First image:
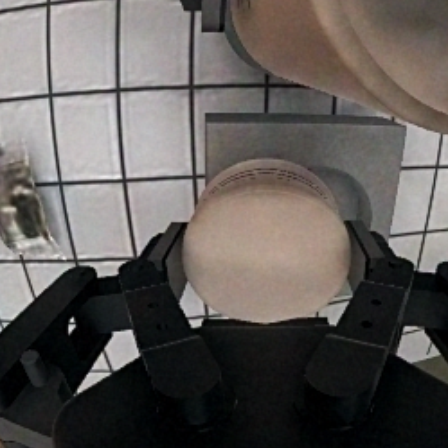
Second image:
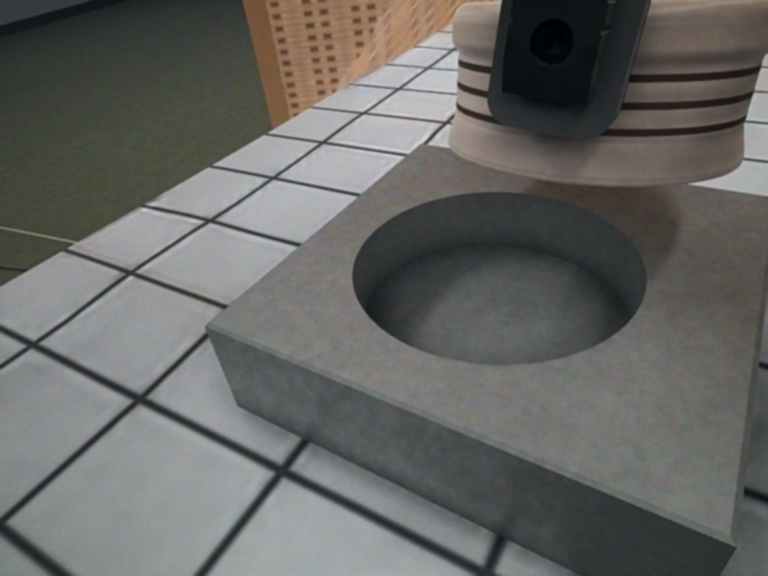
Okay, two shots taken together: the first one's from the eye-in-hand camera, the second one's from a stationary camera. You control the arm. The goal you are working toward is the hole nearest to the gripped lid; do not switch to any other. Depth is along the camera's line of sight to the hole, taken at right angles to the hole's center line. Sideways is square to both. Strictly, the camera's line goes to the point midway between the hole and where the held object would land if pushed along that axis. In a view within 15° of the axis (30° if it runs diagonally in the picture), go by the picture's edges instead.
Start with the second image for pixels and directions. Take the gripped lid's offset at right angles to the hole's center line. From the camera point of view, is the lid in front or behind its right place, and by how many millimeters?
Behind, 24.3 mm
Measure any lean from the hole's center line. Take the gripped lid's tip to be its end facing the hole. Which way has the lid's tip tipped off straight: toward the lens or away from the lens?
Toward the lens, by 11°.
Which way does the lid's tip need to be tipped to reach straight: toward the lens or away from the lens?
Away from the lens, by 11°.
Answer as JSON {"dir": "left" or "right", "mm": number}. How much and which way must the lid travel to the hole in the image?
{"dir": "left", "mm": 18.7}
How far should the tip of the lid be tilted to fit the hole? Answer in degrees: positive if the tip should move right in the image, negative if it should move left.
+2°
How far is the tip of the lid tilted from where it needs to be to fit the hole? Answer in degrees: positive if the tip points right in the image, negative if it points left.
-2°
